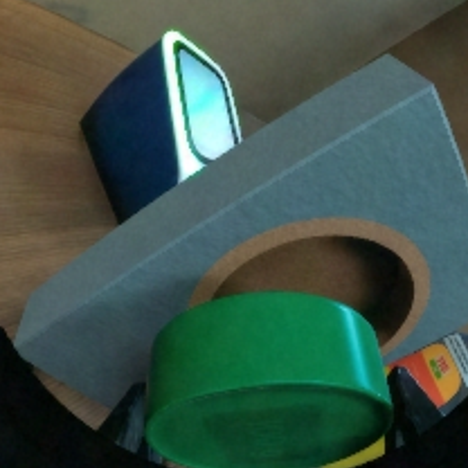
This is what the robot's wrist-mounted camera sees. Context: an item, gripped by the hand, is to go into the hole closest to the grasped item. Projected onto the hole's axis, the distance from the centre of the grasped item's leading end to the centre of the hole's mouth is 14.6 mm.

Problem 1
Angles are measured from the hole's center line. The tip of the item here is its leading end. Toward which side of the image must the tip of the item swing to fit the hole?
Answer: Left
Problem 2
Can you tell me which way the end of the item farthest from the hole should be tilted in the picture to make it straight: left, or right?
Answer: Right
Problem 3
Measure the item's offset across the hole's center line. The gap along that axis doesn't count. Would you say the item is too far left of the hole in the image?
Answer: Yes
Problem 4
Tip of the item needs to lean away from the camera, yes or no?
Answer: Yes
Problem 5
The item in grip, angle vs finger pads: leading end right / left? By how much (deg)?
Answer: left, 2.0°
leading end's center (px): (264, 365)
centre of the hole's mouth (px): (313, 320)
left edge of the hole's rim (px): (209, 340)
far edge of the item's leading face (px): (279, 411)
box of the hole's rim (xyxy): [205, 235, 414, 379]
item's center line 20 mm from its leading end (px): (268, 428)
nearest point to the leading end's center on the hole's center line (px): (323, 357)
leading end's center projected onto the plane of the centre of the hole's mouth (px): (258, 328)
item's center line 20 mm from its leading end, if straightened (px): (273, 426)
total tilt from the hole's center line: 4.4°
